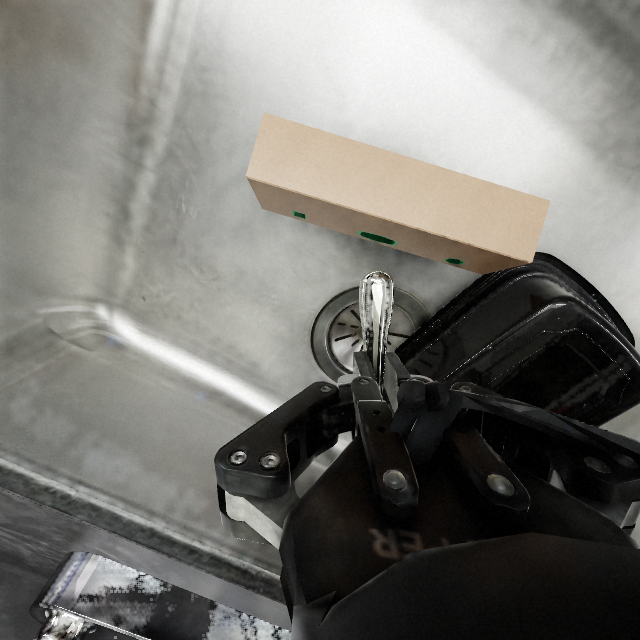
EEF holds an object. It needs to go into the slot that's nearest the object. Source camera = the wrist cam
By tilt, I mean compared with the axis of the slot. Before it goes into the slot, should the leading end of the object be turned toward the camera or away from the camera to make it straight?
away

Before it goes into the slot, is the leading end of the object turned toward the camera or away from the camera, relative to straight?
toward

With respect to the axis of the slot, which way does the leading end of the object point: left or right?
Left

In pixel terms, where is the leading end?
(377, 269)

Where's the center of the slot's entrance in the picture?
(377, 238)

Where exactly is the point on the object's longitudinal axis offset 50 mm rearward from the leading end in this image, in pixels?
(374, 351)

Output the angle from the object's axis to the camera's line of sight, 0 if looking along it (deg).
86 degrees

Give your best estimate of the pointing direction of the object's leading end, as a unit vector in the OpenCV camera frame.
[0.01, -0.99, -0.11]

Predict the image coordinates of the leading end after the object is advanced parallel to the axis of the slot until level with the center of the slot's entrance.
(386, 237)

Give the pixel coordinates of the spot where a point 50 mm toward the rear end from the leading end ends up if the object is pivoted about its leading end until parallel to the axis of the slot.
(353, 350)

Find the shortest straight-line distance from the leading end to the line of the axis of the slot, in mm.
6.9 mm
